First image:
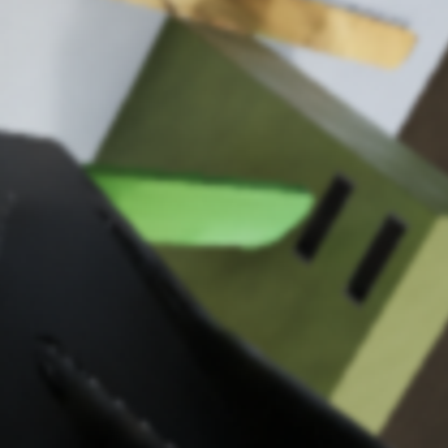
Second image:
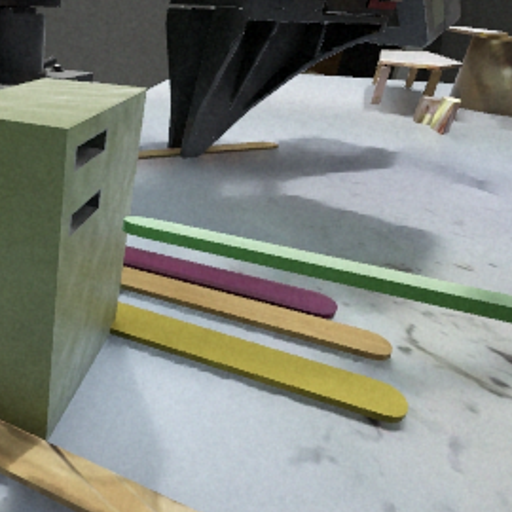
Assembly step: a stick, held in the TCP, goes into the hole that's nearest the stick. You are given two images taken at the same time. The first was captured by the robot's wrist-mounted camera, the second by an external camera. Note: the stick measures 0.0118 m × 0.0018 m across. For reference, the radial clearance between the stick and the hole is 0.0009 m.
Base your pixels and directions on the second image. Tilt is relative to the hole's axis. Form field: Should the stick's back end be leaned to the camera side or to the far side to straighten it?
The back end should be leaned 2° to the far side.
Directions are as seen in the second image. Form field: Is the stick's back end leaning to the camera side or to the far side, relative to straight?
The back end leans 2° to the camera side.
